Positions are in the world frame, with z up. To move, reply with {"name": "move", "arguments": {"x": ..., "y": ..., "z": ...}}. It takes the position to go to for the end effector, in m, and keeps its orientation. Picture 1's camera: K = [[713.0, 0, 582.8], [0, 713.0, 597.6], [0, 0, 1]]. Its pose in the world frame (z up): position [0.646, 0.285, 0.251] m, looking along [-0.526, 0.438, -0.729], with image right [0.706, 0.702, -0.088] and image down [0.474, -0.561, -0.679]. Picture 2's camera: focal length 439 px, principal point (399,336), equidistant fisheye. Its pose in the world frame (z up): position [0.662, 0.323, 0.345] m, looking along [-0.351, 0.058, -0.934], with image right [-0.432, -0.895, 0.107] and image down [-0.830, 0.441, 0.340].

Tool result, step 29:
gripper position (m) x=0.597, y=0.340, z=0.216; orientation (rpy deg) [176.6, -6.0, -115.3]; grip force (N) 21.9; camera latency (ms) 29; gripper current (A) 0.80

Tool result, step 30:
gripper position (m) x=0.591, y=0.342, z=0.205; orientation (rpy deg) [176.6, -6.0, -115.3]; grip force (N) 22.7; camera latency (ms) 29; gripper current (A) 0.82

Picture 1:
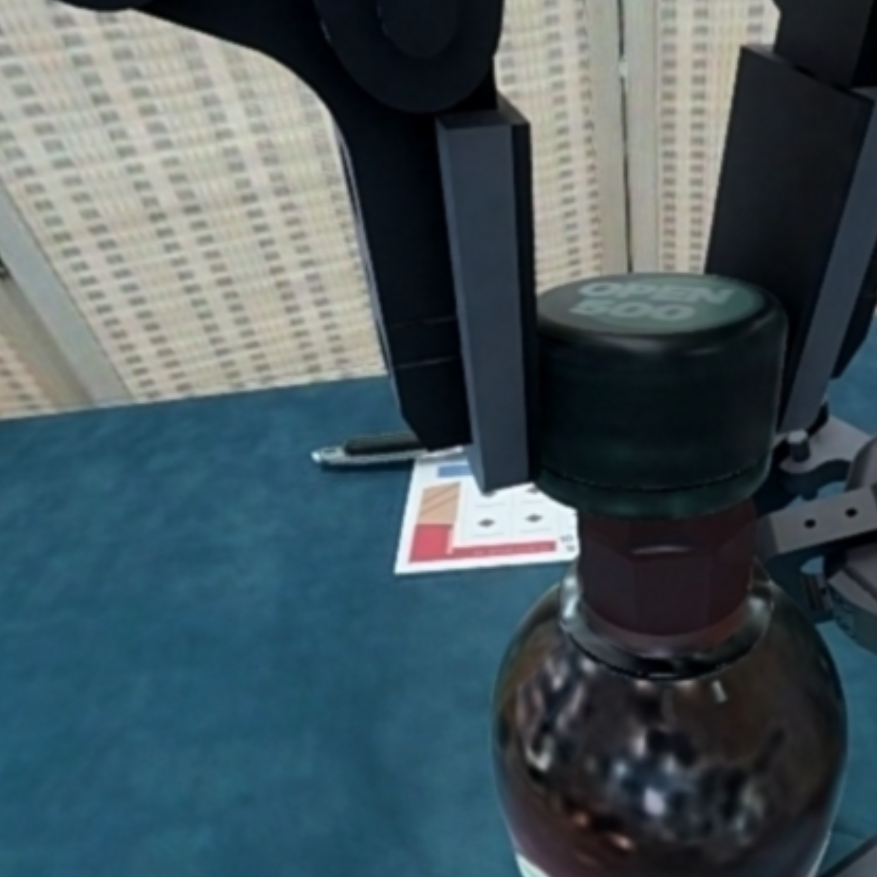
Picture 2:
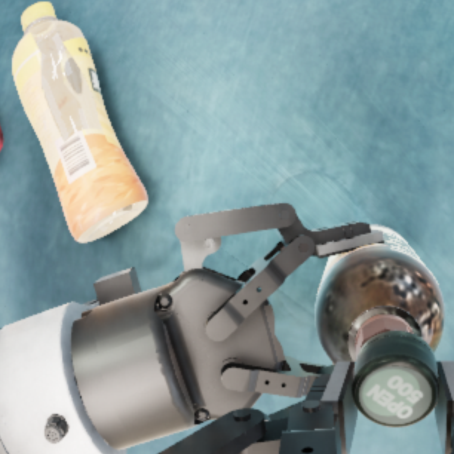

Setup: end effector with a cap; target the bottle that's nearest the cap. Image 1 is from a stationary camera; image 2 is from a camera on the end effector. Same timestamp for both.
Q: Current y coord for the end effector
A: 0.342 m
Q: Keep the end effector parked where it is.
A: {"name": "move", "arguments": {"x": 0.591, "y": 0.342, "z": 0.205}}
